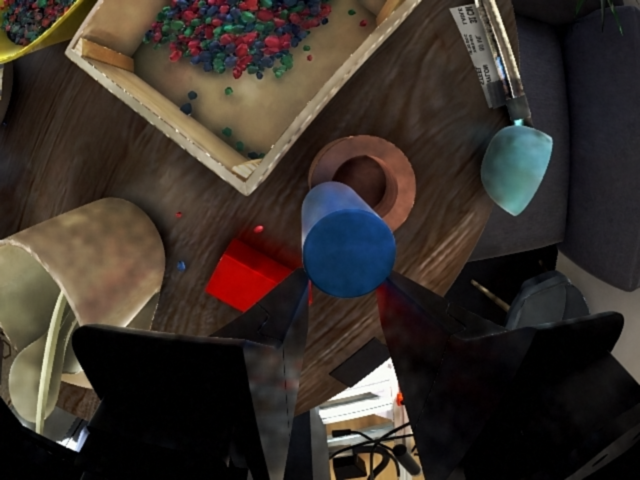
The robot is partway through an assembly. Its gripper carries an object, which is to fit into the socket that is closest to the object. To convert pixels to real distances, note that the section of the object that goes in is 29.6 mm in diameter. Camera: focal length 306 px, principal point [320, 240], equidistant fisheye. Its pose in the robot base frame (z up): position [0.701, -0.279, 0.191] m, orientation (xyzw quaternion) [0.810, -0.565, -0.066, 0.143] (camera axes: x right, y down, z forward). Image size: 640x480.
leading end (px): [331, 211]
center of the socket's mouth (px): [364, 190]
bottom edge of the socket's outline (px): [363, 223]
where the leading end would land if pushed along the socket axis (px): [331, 209]
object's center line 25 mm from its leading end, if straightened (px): [337, 224]

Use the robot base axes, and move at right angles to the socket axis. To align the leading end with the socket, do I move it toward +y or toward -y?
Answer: -y

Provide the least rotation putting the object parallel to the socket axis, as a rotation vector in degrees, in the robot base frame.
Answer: [-1, 0, 0]

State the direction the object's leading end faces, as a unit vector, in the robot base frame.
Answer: [0.01, 0.01, -1.00]

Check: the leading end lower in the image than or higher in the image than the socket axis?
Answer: lower

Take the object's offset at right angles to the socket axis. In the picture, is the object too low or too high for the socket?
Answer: It's too low in the picture.

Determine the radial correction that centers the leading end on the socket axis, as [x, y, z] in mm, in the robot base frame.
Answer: [15.2, -12.4, 0.0]
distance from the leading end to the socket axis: 20 mm
